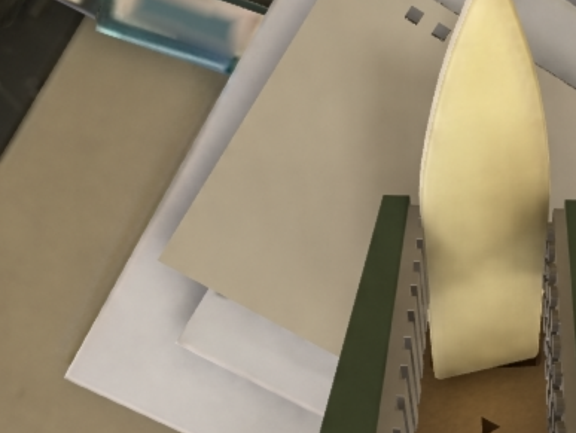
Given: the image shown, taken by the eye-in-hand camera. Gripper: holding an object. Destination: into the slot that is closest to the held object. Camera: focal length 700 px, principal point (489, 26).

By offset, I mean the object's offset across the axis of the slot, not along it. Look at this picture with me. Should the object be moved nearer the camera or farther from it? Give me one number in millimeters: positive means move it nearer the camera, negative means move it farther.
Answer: -1.6 mm

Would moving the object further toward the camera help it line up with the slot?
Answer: No

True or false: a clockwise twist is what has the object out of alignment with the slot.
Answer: False

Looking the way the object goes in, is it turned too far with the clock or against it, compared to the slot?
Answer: Against it

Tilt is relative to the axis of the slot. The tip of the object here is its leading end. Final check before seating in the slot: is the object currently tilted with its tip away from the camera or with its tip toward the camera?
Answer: It is tilted with its tip 4° away from the camera.

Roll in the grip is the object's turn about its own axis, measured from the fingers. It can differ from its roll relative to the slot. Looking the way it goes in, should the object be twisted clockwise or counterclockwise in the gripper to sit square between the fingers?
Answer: It should be twisted clockwise in the gripper.

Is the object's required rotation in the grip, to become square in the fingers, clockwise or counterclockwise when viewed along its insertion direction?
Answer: Clockwise
